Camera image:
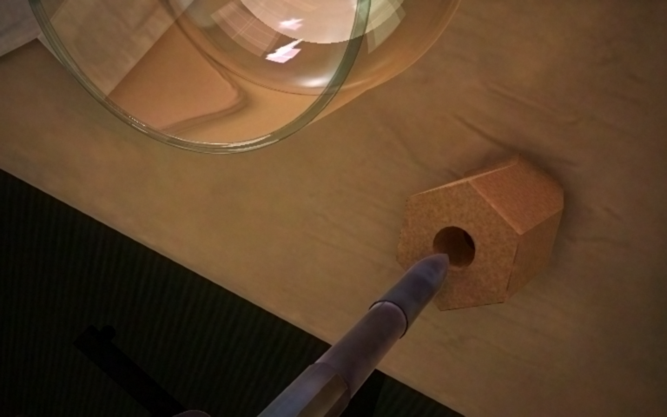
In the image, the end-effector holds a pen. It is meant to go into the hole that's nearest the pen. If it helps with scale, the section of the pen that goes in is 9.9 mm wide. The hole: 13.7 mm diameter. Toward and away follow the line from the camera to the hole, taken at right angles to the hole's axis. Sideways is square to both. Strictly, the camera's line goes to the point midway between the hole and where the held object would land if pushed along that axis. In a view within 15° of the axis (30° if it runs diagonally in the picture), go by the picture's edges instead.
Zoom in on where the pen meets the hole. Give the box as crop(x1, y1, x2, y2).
crop(340, 180, 500, 340)
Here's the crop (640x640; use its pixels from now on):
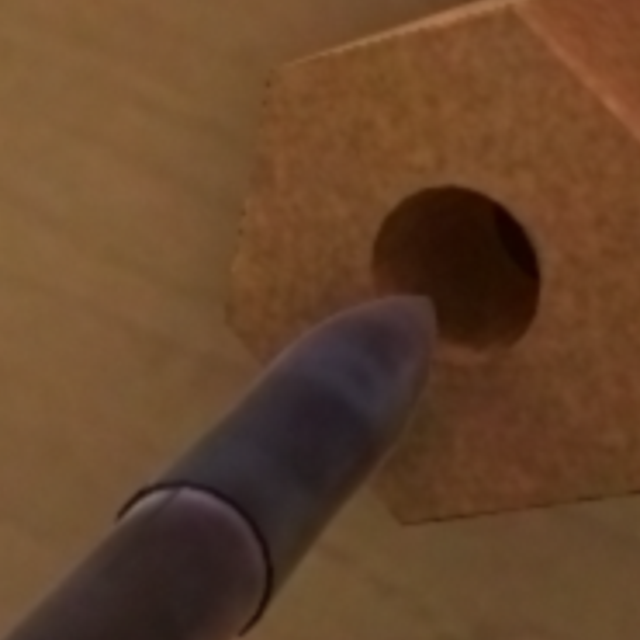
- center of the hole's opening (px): (454, 275)
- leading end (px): (424, 304)
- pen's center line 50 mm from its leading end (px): (191, 560)
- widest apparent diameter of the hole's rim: 183 px
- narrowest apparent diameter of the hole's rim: 162 px
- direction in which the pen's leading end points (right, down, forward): [0.42, -0.22, 0.88]
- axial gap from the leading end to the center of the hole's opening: 2.4 mm
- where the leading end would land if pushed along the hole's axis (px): (438, 297)
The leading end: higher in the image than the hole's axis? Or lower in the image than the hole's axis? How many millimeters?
lower, 0.9 mm
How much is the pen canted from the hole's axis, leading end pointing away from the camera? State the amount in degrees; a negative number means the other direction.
7
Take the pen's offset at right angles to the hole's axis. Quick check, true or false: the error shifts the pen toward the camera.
False
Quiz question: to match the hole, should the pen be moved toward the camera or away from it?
Toward it
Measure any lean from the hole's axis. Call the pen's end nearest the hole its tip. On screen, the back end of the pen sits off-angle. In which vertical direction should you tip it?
Up
